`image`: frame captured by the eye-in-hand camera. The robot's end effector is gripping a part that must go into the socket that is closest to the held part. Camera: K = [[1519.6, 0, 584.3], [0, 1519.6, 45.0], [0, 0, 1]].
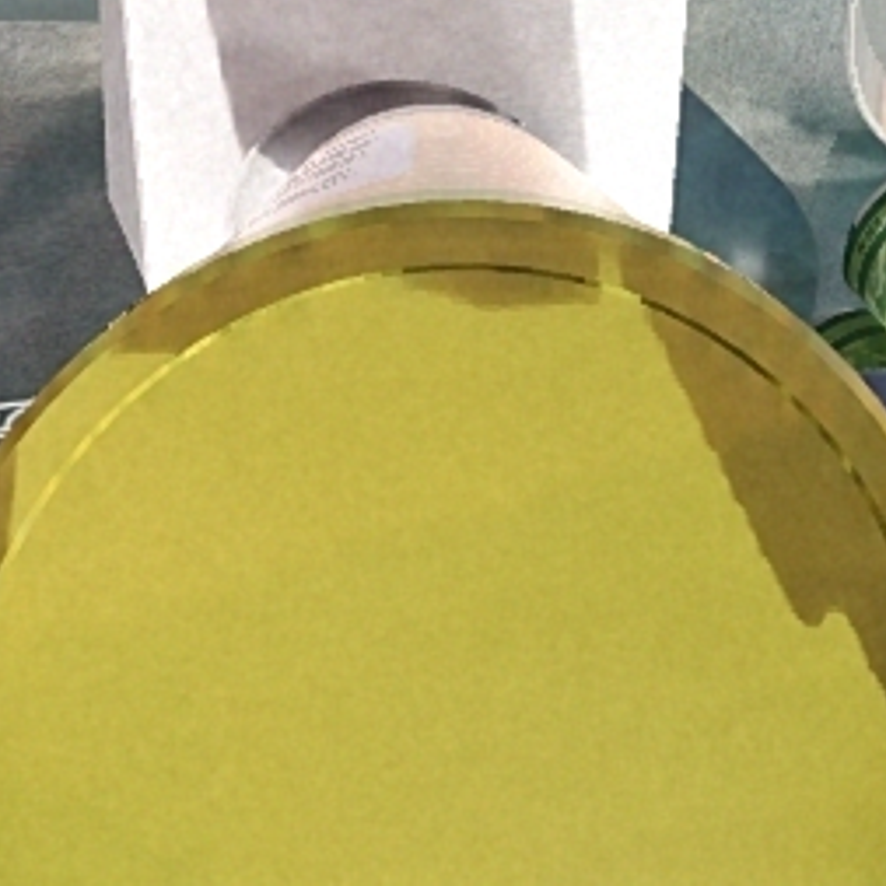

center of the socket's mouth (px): (399, 236)
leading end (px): (434, 277)
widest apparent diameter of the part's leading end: 352 px
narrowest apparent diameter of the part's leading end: 344 px
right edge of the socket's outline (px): (572, 230)
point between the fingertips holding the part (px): (445, 496)
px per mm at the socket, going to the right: 5.0
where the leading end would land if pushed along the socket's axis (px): (432, 235)
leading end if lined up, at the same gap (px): (399, 278)
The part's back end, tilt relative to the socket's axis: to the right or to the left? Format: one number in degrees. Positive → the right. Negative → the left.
0
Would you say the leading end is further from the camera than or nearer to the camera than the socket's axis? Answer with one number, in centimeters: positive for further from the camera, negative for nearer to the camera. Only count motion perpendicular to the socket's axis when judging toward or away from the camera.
0.01
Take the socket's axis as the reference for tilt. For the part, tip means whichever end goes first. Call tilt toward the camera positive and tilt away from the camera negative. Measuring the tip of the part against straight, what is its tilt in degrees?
-24°
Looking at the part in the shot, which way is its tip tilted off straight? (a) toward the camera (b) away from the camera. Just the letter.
b
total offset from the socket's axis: 0.68 cm
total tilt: 24°
